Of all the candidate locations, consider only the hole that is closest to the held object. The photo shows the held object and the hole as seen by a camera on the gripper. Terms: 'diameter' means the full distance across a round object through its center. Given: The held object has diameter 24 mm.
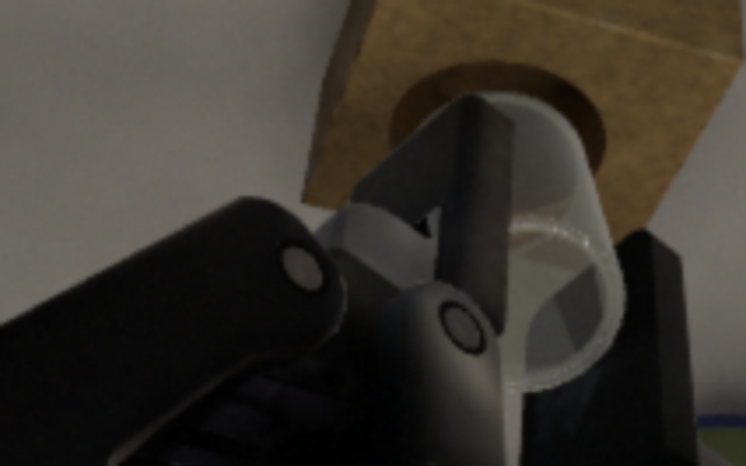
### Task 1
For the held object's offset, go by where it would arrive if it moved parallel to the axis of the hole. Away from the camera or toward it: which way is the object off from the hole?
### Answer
away
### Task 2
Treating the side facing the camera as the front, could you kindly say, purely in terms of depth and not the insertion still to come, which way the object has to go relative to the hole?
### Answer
Toward the front
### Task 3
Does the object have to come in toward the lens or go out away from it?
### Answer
in
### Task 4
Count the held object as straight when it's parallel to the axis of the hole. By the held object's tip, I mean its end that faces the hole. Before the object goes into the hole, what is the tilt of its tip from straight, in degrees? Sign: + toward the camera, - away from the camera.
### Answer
-20.7°
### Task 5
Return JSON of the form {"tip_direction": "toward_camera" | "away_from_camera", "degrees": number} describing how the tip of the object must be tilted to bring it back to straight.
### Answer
{"tip_direction": "toward_camera", "degrees": 20.7}
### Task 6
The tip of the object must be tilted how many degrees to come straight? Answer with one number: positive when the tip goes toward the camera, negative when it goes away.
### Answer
+20.7°
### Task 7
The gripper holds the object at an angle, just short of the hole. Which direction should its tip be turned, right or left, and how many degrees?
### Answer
Right, 8.2 degrees
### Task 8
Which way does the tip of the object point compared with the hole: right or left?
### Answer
Left
